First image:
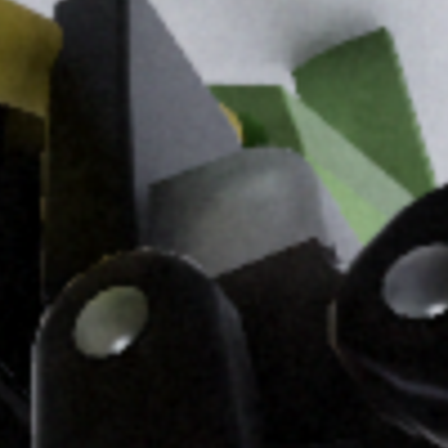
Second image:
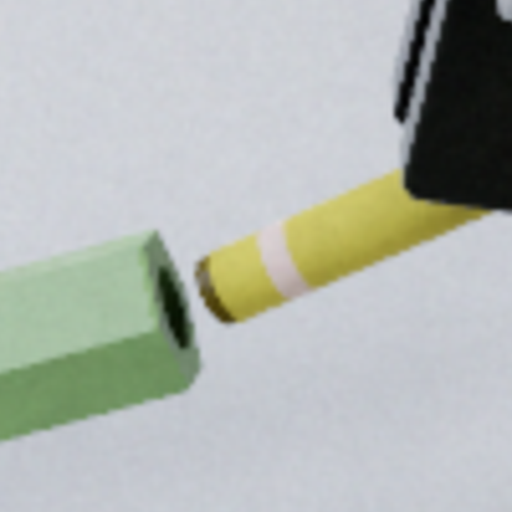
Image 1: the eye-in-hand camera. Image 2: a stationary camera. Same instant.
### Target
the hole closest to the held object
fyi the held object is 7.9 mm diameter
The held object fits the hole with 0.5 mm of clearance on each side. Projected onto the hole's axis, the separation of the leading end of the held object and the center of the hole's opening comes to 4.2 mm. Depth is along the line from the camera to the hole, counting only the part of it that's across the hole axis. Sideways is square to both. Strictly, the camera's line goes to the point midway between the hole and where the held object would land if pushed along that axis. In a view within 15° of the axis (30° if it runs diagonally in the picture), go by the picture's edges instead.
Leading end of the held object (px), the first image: (211, 141)
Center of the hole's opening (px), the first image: (229, 150)
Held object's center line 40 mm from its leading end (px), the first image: (55, 74)
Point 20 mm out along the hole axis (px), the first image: (143, 87)
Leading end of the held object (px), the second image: (212, 293)
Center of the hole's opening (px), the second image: (173, 308)
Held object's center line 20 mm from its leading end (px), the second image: (386, 216)
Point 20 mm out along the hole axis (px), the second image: (362, 256)
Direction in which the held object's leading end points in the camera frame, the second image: [-0.90, 0.38, 0.23]
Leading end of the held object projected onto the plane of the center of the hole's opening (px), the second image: (172, 304)
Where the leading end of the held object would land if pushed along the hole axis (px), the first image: (228, 153)

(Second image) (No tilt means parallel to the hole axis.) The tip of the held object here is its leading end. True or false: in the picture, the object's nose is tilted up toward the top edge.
False

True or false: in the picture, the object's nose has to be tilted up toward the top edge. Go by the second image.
True

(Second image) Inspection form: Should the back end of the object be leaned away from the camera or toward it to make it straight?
The back end should be leaned 10° away from the camera.
